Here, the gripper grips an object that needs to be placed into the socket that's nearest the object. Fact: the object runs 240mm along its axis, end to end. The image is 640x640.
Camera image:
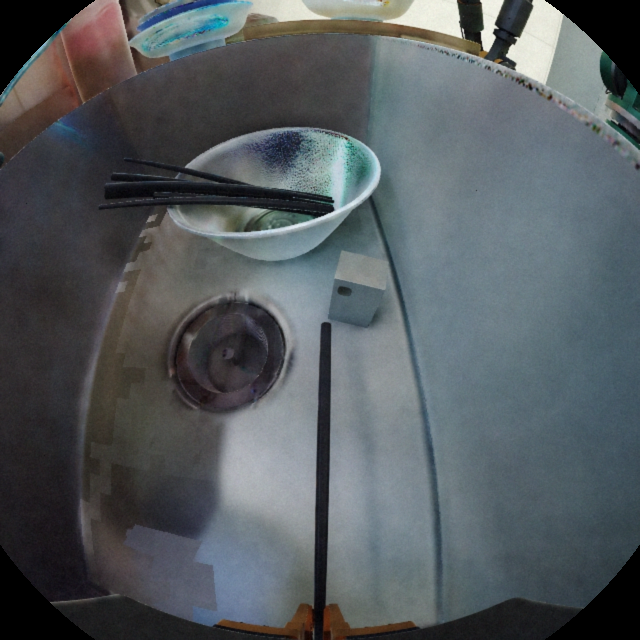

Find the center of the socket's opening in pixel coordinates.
[344, 291]
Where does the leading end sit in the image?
[325, 324]
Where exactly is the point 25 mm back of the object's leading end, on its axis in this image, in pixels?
[325, 356]
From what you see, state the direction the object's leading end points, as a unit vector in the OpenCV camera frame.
[0.02, -0.80, 0.60]
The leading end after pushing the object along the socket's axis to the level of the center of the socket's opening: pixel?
[334, 292]
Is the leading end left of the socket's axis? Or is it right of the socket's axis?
left
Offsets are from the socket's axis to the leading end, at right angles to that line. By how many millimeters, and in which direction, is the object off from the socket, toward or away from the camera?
4.8 mm away from the camera
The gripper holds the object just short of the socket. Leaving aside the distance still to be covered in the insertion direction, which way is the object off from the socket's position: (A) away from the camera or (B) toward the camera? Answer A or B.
A
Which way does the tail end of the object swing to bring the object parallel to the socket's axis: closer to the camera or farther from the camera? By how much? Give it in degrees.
9° farther
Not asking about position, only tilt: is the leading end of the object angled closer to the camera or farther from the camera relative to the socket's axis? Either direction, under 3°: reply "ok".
farther
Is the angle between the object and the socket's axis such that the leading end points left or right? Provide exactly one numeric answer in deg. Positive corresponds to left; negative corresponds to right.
11
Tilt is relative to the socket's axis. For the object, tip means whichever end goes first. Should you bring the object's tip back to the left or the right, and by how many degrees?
The right, 11°
